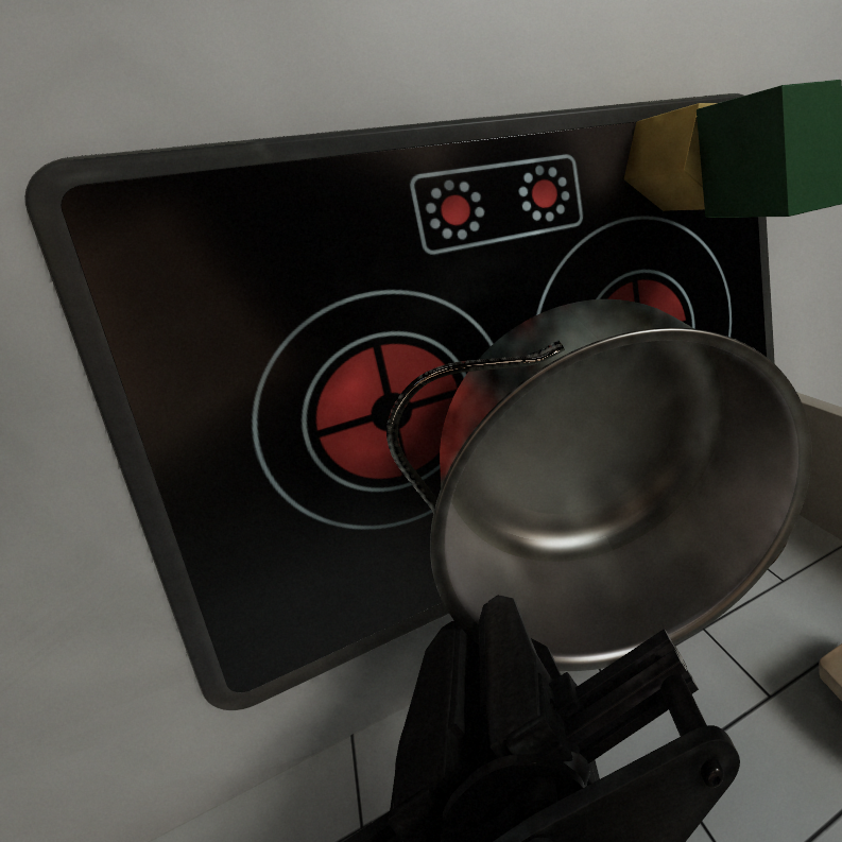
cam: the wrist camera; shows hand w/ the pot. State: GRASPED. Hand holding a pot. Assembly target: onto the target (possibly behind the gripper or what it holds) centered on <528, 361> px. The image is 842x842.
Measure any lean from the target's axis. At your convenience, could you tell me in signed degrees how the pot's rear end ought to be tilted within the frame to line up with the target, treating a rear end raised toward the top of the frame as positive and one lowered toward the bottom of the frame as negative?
+10°
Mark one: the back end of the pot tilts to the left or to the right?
left
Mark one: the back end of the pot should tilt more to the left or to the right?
right
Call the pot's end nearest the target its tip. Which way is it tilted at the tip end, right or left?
right
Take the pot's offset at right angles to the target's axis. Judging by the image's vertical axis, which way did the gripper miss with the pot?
Down
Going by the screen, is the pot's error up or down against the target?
The error is down on the screen.
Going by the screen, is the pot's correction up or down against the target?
The correction is up on the screen.
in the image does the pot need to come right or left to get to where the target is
left
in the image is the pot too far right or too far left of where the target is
too far right
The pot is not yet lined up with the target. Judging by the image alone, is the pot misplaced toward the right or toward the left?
Toward the right
